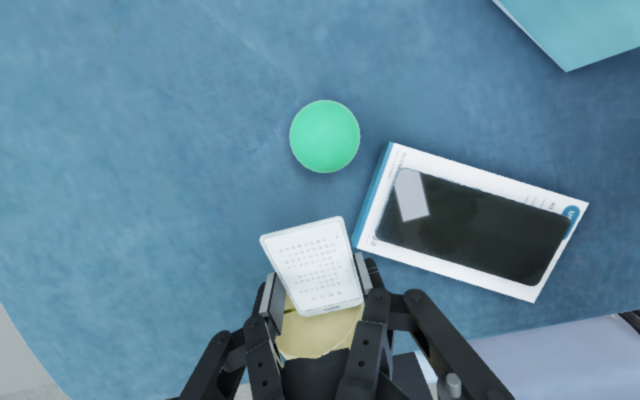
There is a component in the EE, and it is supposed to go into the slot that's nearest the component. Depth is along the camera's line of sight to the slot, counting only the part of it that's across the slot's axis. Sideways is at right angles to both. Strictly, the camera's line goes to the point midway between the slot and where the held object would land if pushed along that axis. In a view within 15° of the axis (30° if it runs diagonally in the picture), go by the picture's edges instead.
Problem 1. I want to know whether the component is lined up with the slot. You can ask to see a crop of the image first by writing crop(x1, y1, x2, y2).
crop(260, 200, 450, 390)
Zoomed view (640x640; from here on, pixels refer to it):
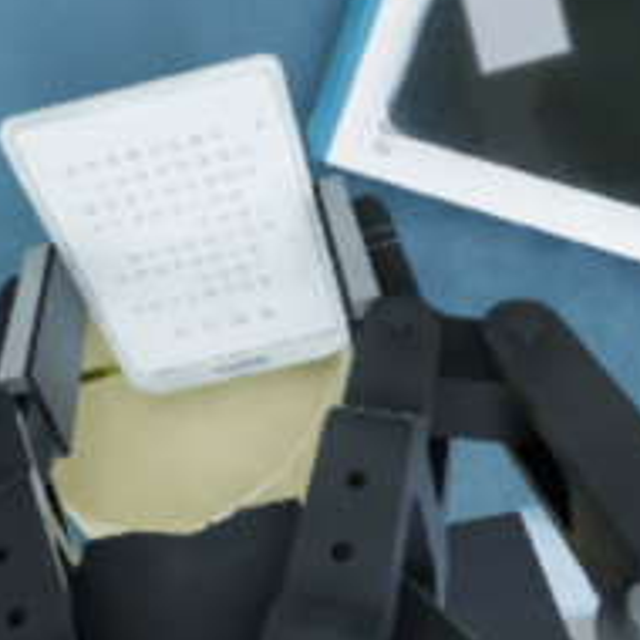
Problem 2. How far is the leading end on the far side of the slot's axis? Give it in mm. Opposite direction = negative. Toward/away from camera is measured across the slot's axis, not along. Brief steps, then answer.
Leading end at (244, 371), slot at (176, 353)
Gap along the axis ≈ 2.3 mm
Pushed straight in, it lands at (247, 376)
Its miss has a component of 57.5 px nearer to the camera
Scale that way ≈ 3.27 px/mm
Offset = 57.5 / 3.27 = 17.6 mm
=> -17.6
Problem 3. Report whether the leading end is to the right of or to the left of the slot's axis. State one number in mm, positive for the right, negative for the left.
+13.0
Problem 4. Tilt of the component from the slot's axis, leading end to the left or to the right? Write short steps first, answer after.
Leading end at (244, 371)
50 mm back along its center line: (193, 243)
If it were straight, that would be at (179, 241)
The difference has a component of 11.9 px to the right
At about 4.61 px/mm, that's 11.9 / 4.61 = 2.6 mm
Its tail end leans asin(2.6 / 50) = 3° that way, so its leading end points to the left
=> left
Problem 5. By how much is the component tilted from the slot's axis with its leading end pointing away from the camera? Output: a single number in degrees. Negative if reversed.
+3
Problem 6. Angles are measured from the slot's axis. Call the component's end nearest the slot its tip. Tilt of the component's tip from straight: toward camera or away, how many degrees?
Away, 3°
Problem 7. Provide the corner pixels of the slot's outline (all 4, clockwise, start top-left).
(78, 373), (277, 321), (279, 332), (77, 384)
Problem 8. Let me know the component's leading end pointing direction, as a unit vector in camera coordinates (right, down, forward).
[0.25, 0.81, 0.54]
